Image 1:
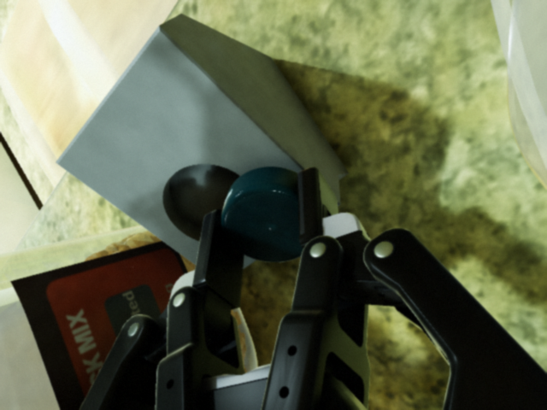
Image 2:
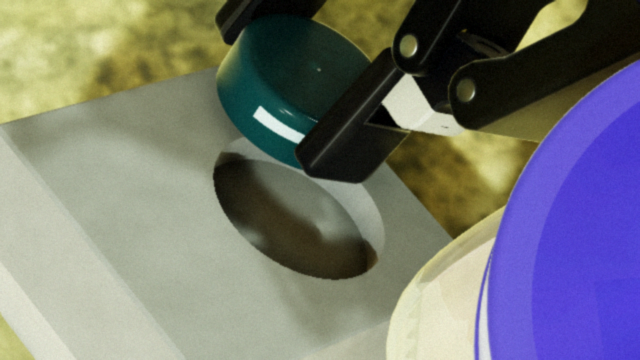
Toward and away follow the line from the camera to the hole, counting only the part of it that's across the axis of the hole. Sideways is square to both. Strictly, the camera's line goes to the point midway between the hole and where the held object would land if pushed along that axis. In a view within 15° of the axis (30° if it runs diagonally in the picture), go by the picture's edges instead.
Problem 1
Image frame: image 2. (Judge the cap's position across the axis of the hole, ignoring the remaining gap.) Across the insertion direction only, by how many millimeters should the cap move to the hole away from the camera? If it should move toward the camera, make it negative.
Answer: -25 mm
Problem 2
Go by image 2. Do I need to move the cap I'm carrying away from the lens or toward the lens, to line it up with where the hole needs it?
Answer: I need to move it toward the lens.
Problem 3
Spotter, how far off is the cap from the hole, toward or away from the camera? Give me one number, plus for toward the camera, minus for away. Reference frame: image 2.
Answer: -25 mm
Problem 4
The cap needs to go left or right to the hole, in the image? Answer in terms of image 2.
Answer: Right
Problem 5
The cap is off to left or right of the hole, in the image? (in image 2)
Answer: Left
